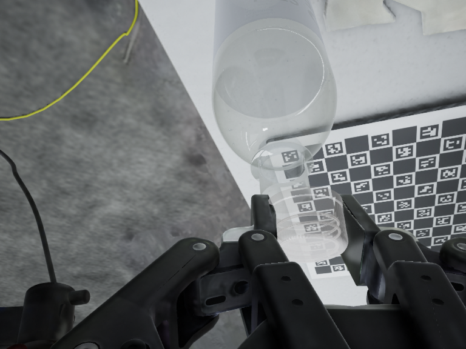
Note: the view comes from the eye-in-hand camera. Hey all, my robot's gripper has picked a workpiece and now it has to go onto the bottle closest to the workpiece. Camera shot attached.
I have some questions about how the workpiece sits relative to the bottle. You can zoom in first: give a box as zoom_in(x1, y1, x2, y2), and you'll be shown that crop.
zoom_in(190, 99, 440, 349)
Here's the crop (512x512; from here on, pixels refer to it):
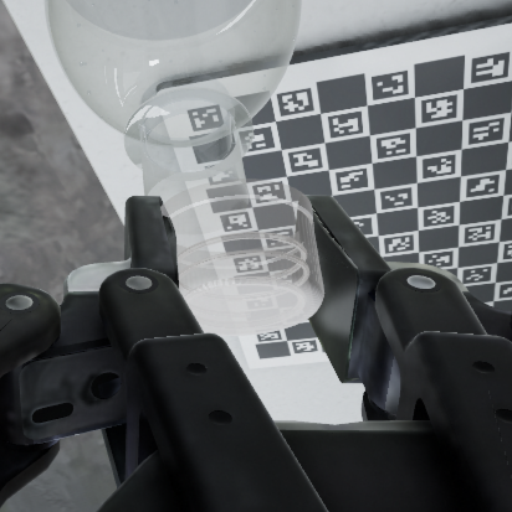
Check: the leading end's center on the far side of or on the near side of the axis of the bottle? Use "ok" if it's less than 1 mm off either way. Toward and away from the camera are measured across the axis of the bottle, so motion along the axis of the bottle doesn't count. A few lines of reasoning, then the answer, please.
Leading end at (232, 218), bottle at (189, 143)
Gap along the axis ≈ 34.2 mm
Pushed straight on, it lands at (213, 100)
Its miss has a component of 38.9 px to the near side
Scale that way ≈ 2.98 px/mm
Offset = 38.9 / 2.98 = 13.1 mm
So: Near side
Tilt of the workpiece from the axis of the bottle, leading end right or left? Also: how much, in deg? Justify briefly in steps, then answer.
Leading end at (232, 218)
10 mm back along its center line: (237, 263)
If it were straight, that would be at (239, 259)
The difference has a component of 2.2 px left
At about 5.27 px/mm, that's 2.2 / 5.27 = 0.4 mm
Its tail end leans asin(0.4 / 10) = 2° that way, so its leading end points right
So: Right, 2°
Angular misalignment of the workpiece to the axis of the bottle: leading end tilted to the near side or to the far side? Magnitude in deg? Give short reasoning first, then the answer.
If it were straight, the workpiece would be seen about 52° from end-on
It's seen about 63° from end-on
Its tail end leans 63 - 52 = 11° to the far side, so its leading end points to the near side
So: Near side, 11°
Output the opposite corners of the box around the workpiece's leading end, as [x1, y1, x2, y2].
[155, 178, 312, 251]
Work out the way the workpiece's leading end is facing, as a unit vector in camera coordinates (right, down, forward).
[0.00, -0.85, 0.53]
